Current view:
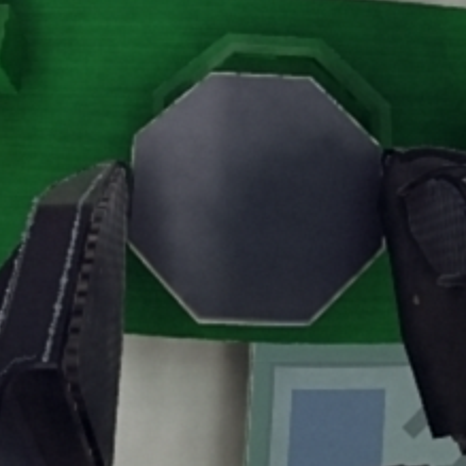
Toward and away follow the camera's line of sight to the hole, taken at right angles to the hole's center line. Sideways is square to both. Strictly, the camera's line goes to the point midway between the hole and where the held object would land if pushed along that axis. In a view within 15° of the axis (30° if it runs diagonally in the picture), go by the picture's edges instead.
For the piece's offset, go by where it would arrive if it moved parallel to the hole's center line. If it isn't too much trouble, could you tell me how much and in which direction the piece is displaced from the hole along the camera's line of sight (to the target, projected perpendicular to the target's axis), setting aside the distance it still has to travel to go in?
17.4 mm toward the camera
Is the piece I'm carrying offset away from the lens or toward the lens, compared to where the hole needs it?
It's offset toward the lens.
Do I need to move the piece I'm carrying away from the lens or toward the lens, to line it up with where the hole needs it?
I need to move it away from the lens.
